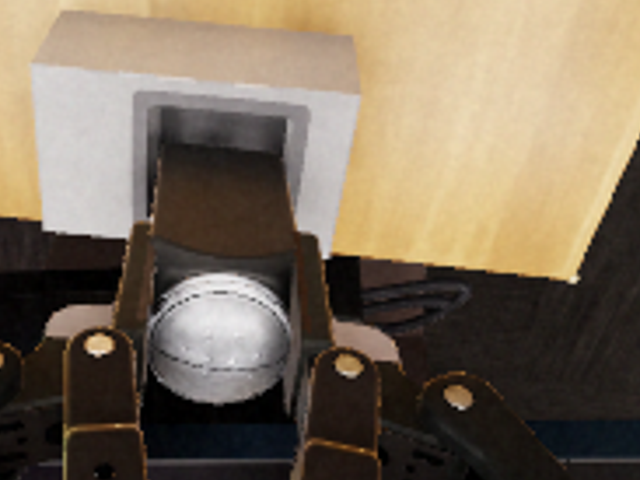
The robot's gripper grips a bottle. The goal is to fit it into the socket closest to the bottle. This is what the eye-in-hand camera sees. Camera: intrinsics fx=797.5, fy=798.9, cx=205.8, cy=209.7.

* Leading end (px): [215, 199]
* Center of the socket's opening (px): [215, 171]
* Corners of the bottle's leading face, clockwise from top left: [161, 138], [283, 151], [265, 255], [150, 244]
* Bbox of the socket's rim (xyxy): [145, 103, 294, 233]
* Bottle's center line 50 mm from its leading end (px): [218, 305]
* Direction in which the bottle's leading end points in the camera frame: [0.00, -0.49, 0.87]
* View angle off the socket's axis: 34°
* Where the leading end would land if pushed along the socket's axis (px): [216, 192]

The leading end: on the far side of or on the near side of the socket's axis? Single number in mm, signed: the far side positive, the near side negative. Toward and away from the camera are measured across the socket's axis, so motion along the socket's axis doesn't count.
7

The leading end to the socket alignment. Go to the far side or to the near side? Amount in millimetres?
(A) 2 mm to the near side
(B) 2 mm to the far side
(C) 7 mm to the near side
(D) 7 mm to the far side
C

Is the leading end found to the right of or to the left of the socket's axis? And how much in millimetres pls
Right, 1 mm

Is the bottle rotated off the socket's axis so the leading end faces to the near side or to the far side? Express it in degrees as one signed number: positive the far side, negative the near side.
8

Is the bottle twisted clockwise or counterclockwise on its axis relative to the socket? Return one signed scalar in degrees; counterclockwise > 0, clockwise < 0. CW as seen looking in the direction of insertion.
-3

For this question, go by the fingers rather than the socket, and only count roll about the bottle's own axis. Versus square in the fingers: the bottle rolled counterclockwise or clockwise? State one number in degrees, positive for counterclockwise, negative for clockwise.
-2

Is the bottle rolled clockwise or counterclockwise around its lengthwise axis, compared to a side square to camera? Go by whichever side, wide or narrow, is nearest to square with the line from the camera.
Clockwise

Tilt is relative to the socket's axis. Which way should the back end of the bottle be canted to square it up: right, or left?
It should be canted left.

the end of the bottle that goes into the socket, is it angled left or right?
left
